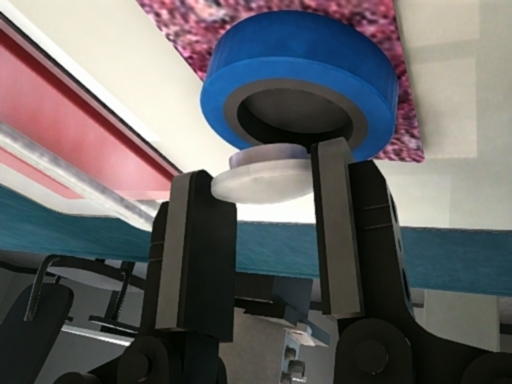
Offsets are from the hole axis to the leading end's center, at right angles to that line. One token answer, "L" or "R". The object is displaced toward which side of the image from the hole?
L

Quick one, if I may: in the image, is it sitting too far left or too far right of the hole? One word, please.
left

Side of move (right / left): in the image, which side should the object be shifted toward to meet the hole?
Right

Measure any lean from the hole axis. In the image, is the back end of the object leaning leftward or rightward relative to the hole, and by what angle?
Rightward, 18.4°

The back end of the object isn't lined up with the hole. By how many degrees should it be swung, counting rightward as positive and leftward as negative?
-18.4°

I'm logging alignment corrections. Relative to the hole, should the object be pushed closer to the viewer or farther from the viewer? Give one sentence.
It should be pushed farther from the viewer.

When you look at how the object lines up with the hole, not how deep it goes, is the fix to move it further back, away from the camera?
Yes

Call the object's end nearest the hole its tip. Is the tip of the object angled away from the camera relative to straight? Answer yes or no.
no

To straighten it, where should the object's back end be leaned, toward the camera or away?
It should be leaned toward the camera.

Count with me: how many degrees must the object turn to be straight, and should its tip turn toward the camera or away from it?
11.1 degrees, away from the camera.
